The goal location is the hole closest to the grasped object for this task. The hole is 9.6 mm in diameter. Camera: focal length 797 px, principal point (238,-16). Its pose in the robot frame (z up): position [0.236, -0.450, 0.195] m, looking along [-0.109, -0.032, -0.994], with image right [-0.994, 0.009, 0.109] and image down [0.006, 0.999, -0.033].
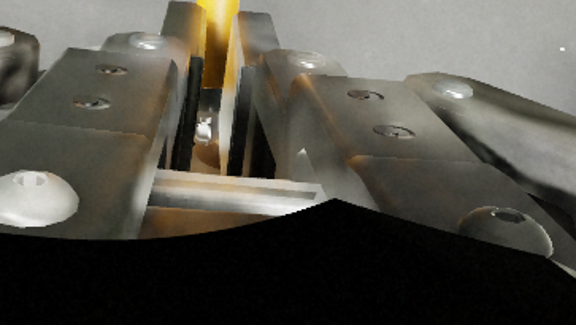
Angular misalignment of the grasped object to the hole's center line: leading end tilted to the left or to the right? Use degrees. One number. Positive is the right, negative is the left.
10.7

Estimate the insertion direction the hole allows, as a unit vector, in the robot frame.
[0.23, 0.88, -0.42]

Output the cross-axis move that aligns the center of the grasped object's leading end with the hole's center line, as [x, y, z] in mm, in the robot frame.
[-3.2, 1.0, 0.4]

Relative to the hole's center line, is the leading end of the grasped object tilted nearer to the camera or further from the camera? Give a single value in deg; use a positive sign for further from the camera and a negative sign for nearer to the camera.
-11.5

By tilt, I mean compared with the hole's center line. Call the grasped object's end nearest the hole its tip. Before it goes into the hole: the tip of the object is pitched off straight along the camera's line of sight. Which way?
Toward the lens

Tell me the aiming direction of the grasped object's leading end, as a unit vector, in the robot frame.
[0.09, 0.97, -0.20]
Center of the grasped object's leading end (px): (203,141)
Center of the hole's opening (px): (218,153)
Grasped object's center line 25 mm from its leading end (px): (216,9)
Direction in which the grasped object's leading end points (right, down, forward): [-0.10, 0.98, 0.16]
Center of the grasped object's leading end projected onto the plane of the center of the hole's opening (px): (201,148)
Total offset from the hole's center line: 0.003 m
